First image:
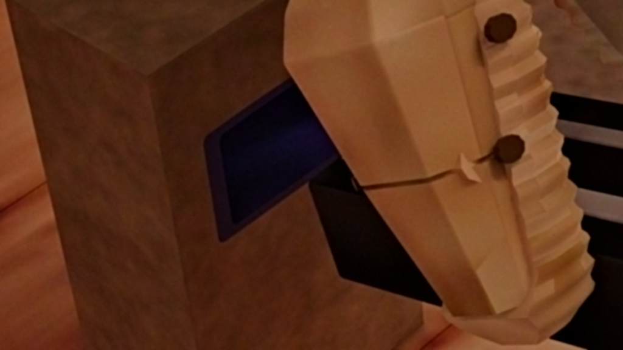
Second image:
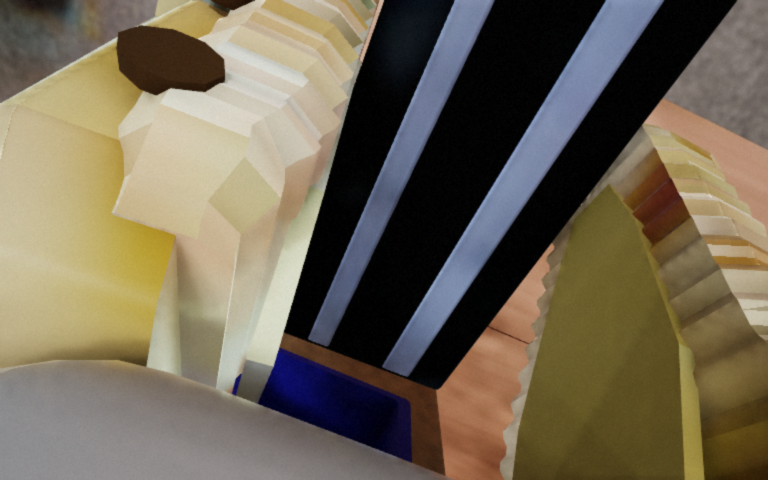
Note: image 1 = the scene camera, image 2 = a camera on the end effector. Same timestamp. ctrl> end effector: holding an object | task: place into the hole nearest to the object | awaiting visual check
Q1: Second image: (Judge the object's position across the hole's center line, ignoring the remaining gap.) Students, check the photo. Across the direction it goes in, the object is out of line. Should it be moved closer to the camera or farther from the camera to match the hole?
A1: Farther
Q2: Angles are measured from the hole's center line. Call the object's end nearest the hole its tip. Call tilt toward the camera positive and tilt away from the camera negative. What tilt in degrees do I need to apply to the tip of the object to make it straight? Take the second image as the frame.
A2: +16°
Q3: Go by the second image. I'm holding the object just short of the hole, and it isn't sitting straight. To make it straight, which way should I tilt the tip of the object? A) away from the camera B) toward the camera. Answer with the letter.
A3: B
